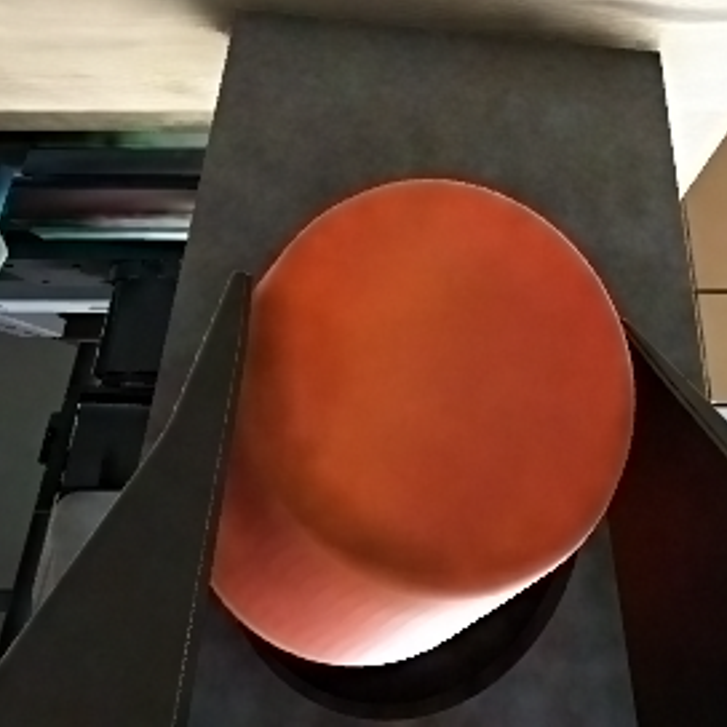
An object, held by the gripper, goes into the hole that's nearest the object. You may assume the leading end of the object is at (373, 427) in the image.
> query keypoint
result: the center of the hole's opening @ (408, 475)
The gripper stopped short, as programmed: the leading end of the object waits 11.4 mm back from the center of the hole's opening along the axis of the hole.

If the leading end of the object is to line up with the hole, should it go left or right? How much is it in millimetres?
8.6 mm right

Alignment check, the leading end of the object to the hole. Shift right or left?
right

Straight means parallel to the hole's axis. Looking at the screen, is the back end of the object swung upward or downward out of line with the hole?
upward

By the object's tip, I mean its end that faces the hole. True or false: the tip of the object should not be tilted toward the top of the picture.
False

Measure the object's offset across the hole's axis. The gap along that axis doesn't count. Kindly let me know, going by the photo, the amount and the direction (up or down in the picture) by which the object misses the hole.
Up, 8.4 mm

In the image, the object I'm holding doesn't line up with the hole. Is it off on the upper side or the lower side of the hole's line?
upper

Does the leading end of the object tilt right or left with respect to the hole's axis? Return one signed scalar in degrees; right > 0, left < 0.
-9.3

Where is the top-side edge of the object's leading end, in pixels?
(377, 257)

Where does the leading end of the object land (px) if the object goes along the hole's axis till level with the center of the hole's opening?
(370, 430)

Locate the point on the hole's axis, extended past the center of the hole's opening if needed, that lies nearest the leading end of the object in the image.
(414, 476)

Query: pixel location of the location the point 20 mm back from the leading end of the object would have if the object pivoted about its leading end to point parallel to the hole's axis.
(379, 421)
